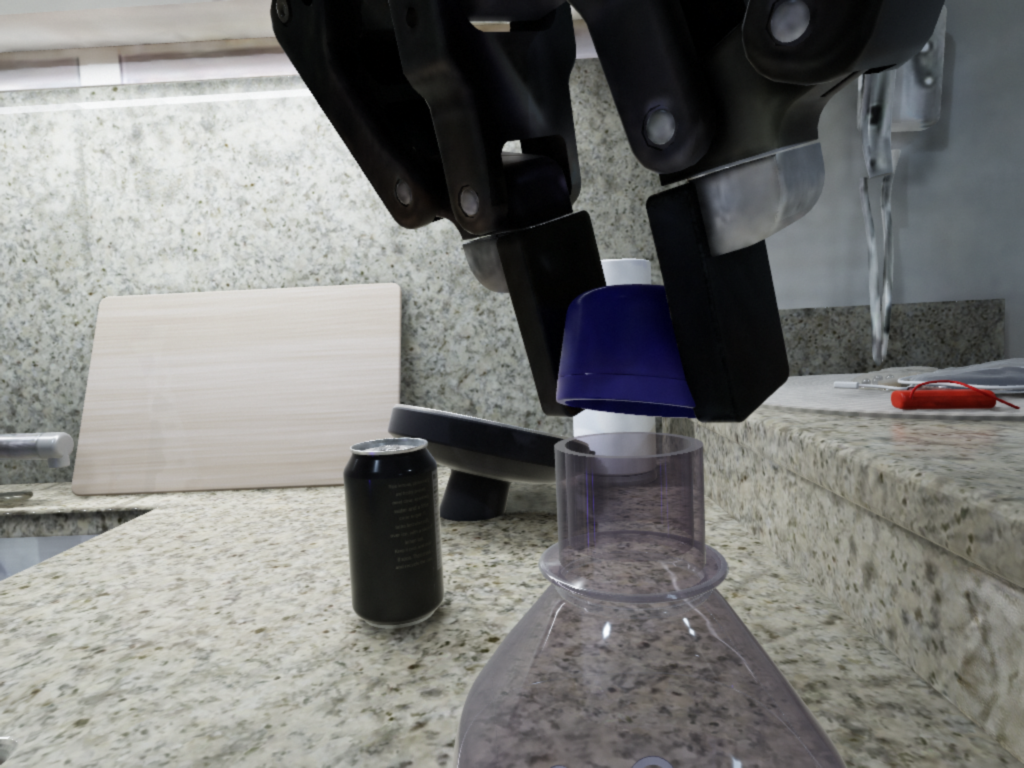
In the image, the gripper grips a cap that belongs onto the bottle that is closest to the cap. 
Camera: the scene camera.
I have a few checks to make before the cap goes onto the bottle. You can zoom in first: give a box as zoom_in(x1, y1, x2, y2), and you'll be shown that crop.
zoom_in(560, 210, 840, 490)
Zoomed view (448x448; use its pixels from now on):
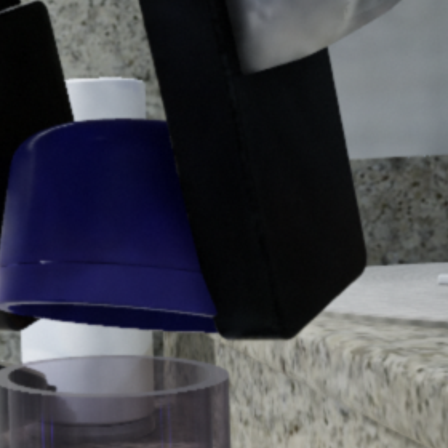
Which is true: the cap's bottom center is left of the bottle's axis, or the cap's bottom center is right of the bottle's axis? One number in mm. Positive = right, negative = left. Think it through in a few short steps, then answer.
Bottom at [125, 318], bottle at [107, 373]
Gap along the axis ≈ 5.3 mm
Pushed straight on, it lands at [126, 365]
Its miss has a component of 19.5 px right
Scale that way ≈ 9.19 px/mm
Offset = 19.5 / 9.19 = 2.1 mm
=> 2.1
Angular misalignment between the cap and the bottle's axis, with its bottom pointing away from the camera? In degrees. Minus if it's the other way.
-12
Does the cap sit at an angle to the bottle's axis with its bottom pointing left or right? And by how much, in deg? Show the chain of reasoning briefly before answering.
Bottom at [125, 318]
10 mm back along its center line: [132, 231]
If it were straight, that would be at [122, 230]
The difference has a component of 9.7 px right
At about 9.04 px/mm, that's 9.7 / 9.04 = 1.1 mm
Its tail end leans asin(1.1 / 10) = 6° that way, so its bottom points left
=> Left, 6°
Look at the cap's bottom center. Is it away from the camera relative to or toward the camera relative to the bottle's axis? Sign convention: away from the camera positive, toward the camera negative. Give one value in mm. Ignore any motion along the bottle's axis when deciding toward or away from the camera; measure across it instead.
5.4
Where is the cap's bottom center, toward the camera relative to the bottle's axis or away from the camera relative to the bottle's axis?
Away
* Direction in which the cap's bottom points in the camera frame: [-0.10, 0.99, -0.11]
